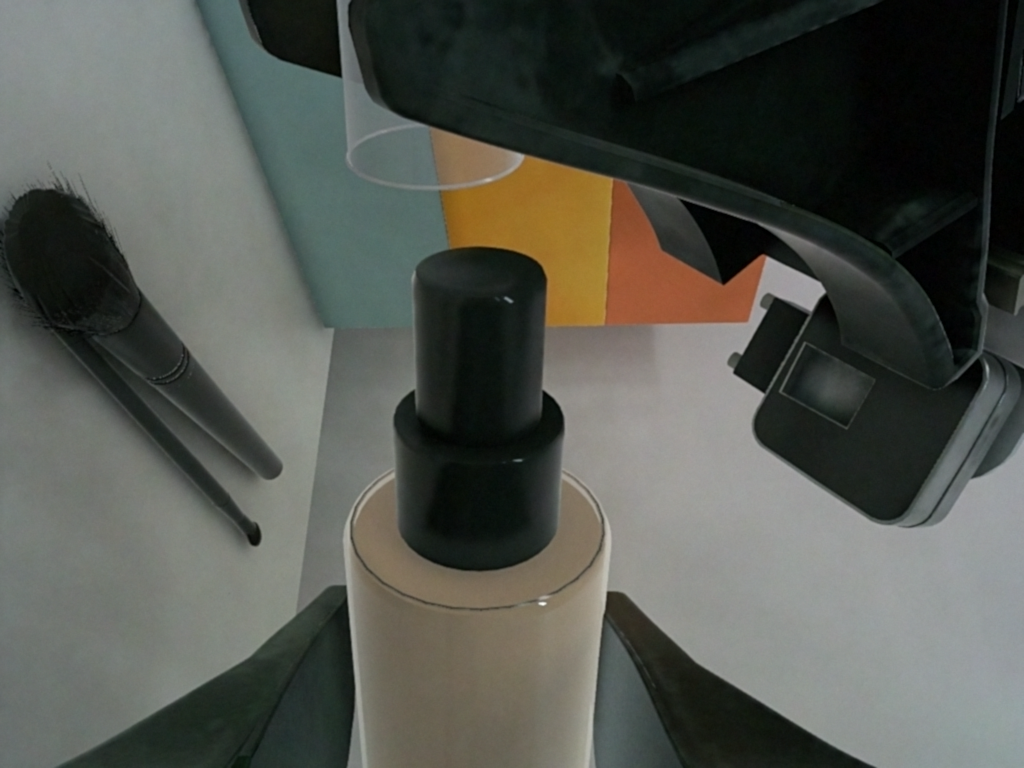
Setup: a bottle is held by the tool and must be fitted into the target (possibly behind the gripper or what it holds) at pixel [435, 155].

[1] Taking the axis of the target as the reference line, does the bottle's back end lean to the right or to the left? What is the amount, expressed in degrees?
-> Left, 1°

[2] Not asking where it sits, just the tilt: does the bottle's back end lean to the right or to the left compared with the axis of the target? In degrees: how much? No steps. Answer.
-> Left, 1°

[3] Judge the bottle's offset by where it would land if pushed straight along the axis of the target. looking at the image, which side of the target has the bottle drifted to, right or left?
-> right

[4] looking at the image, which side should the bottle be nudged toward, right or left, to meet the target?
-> left

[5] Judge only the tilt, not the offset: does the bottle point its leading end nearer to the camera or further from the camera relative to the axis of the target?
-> Further

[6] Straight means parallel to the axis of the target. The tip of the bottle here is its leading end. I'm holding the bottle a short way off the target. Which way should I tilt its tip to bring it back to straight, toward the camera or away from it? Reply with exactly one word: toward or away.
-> toward

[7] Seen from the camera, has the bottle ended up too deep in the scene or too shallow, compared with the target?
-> Too shallow

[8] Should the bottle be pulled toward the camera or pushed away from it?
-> pushed

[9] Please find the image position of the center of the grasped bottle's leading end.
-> (480, 267)

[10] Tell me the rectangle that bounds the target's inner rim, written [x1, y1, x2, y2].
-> [350, 127, 520, 188]

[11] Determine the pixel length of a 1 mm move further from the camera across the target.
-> 2.9

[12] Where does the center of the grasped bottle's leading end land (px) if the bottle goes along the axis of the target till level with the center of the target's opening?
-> (479, 205)
